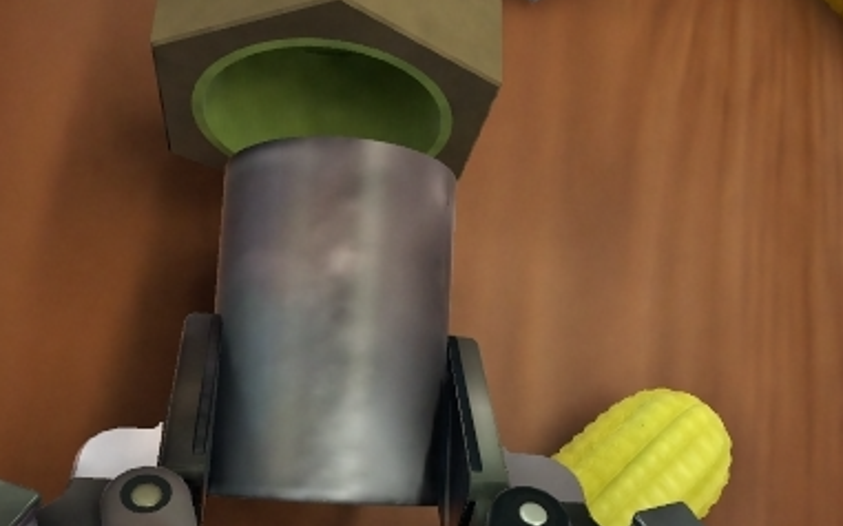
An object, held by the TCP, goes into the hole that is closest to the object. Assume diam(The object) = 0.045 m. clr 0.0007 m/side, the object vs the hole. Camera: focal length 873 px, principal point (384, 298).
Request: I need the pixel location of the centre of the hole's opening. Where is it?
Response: (322, 122)
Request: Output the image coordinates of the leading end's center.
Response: (341, 180)
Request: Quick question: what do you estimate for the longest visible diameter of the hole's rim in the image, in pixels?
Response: 239 px
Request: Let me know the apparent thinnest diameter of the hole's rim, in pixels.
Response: 133 px
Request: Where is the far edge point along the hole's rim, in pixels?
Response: (319, 180)
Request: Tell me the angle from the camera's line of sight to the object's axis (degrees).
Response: 71°
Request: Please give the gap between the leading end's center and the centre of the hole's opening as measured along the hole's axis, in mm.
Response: 10 mm
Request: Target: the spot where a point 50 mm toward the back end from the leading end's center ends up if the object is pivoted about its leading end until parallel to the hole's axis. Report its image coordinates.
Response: (325, 431)
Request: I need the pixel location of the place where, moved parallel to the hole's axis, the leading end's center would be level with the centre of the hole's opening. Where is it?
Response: (344, 134)
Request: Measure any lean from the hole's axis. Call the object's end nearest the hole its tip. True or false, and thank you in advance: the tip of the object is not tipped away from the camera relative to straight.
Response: True
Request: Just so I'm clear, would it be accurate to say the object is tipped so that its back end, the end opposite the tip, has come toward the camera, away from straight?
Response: No
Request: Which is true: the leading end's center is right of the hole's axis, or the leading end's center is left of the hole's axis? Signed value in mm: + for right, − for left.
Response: 5
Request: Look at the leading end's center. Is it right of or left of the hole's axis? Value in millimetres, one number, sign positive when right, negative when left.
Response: 5
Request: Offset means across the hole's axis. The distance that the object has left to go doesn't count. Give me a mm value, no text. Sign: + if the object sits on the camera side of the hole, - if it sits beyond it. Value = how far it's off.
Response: -4
